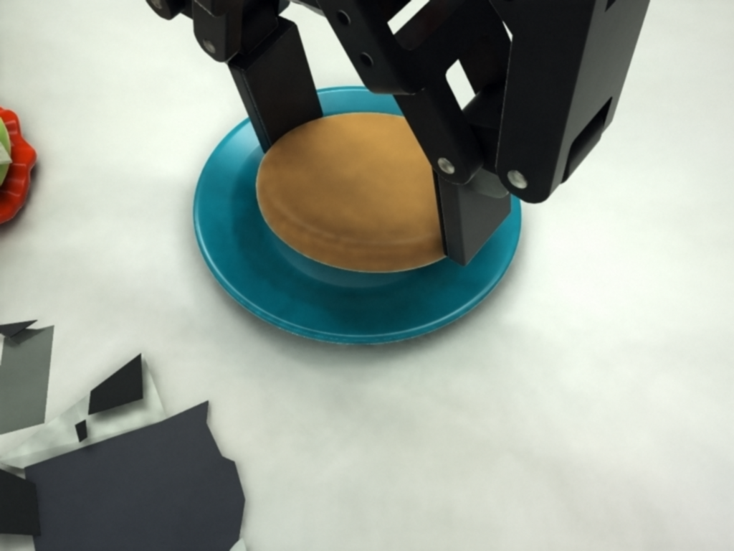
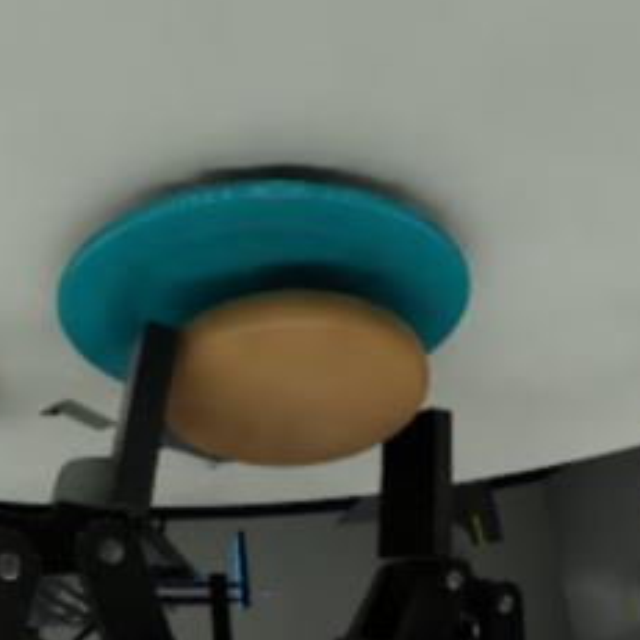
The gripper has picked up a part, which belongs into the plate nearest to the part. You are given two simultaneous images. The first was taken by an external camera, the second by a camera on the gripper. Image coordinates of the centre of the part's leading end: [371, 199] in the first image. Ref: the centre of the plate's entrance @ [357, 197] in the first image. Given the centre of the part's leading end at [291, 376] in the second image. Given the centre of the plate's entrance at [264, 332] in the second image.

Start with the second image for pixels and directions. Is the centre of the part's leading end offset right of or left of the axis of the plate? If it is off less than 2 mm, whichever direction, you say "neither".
right
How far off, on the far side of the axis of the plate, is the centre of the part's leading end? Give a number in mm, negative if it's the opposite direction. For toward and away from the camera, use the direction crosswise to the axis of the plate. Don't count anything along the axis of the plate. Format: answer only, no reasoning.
7.1
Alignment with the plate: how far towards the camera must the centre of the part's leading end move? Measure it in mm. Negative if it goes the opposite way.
7.1
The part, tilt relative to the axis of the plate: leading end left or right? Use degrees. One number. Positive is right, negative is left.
2
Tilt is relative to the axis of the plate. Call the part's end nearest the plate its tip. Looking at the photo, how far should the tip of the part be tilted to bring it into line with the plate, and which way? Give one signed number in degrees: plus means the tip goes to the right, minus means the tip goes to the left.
-2°
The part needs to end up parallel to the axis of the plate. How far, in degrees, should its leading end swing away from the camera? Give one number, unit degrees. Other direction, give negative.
-11
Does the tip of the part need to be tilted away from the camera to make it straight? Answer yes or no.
no
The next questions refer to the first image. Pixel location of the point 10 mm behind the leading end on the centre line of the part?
[373, 171]
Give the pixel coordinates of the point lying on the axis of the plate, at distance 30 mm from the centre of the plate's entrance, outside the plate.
[359, 127]
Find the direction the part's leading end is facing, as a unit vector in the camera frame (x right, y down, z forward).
[-0.05, 0.71, 0.70]
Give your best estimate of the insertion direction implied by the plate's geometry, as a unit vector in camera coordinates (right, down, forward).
[-0.03, 0.56, 0.83]
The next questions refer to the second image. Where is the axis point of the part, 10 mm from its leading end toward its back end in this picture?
[293, 411]
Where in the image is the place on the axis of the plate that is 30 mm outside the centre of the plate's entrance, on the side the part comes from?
[273, 451]
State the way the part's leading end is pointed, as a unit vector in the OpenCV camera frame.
[-0.10, -0.68, 0.72]
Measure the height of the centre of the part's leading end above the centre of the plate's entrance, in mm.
9.1
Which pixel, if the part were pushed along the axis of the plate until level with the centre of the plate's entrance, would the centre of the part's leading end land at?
[288, 344]
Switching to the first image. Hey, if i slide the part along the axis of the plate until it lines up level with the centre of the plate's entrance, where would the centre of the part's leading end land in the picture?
[370, 218]
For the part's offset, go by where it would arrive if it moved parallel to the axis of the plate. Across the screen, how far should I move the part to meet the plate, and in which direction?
4.2 mm to the left
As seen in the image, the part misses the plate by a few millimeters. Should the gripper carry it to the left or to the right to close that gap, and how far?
To the left, 4.2 mm
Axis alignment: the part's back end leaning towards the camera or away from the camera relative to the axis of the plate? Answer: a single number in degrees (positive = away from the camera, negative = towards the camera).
12
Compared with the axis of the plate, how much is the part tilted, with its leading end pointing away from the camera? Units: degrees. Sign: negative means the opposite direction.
-12
